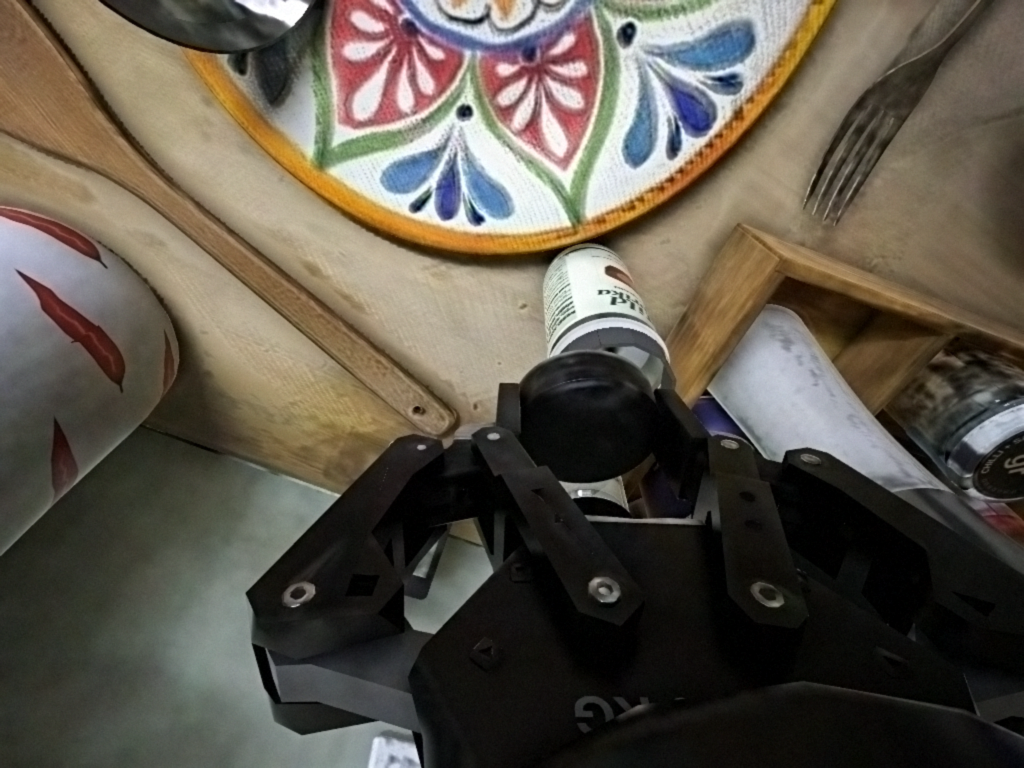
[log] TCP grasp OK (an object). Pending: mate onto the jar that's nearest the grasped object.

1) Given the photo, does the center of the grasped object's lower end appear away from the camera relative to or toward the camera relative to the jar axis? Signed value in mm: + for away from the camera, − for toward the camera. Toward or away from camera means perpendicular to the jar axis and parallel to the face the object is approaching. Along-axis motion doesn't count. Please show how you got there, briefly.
Leading end at (582,406), jar at (613,395)
Gap along the axis ≈ 2.5 mm
Pushed straight on, it lands at (581,402)
Its miss has a component of 0.2 px away from the camera
Scale that way ≈ 2.13 px/mm
Offset = 0.2 / 2.13 = 0.1 mm
=> 0.1

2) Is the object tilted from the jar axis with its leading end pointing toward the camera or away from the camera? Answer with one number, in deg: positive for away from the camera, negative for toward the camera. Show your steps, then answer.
Leading end at (582,406)
10 mm back along its center line: (585,424)
If it were straight, that would be at (584,423)
The difference has a component of 1.4 px away from the camera
At about 2.18 px/mm, that's 1.4 / 2.18 = 0.6 mm
Its rear end leans asin(0.6 / 10) = 3° that way, so its leading end points toward the camera
=> -3

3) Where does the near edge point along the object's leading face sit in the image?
(568,350)

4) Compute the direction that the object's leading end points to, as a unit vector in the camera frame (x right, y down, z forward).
[0.01, -0.62, 0.78]

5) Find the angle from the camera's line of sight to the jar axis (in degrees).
38 degrees

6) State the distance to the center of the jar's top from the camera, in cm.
17.6 cm

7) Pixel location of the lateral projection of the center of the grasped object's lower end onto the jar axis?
(614,399)
